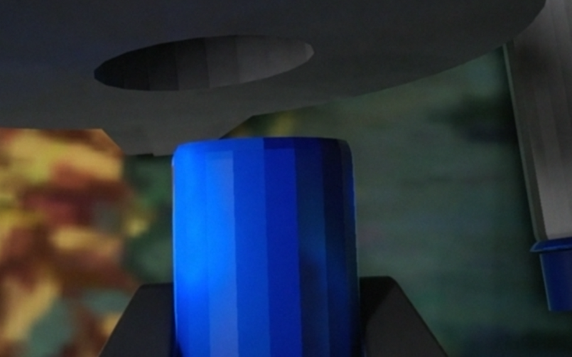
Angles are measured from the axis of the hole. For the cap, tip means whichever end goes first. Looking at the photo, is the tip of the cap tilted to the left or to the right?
To the right.
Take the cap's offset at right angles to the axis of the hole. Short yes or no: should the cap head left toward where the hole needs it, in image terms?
Yes
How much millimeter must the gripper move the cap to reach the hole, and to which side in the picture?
5 mm to the left
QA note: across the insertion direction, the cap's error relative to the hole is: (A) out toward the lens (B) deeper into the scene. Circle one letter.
A
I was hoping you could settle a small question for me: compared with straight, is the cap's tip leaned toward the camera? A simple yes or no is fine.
Yes
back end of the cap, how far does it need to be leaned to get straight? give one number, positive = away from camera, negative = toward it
-3°
